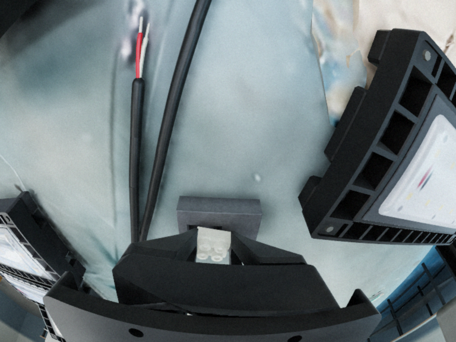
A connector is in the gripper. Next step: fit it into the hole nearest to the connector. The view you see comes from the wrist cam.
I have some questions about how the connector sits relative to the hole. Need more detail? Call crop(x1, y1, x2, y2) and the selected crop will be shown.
crop(160, 170, 260, 270)
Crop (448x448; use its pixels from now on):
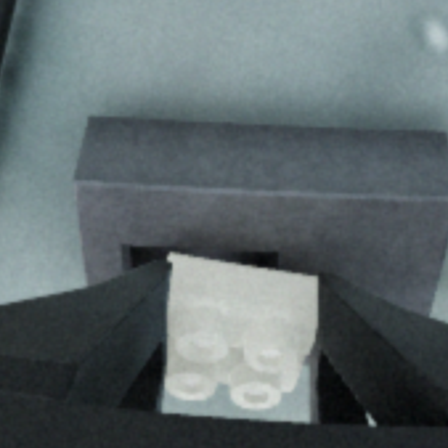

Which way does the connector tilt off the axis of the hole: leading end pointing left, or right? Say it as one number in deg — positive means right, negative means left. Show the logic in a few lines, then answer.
Leading end at (233, 300)
10 mm back along its center line: (230, 349)
If it were straight, that would be at (231, 348)
The difference has a component of 0.0 px left
At about 6.48 px/mm, that's 0.0 / 6.48 = 0.0 mm
Its rear end leans asin(0.0 / 10) = 0° that way
So: 0

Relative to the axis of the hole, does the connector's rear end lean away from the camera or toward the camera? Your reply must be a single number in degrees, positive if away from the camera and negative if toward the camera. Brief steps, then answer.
If it were straight, the connector would be seen about 50° from end-on
It's seen about 51° from end-on
Its rear end leans 51 - 50 = 1° away from the camera, so its leading end points toward the camera
So: 1

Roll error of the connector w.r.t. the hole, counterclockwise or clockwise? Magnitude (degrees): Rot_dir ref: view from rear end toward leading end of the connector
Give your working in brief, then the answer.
Across its leading end, its midline runs from (161, 288) to (304, 310)
Matched to the hole, that would run from (160, 296) to (306, 302)
So it's rolled about 10° clockwise
So: 10 degrees clockwise

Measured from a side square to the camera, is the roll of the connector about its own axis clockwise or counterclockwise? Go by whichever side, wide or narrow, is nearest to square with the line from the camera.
clockwise
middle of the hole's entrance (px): (200, 294)
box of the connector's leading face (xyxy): [152, 247, 320, 346]
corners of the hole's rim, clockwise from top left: (120, 244), (281, 252), (274, 339), (128, 331)
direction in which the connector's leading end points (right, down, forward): [-0.02, -0.55, 0.83]
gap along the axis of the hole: 1.0 mm
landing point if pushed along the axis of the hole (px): (233, 295)
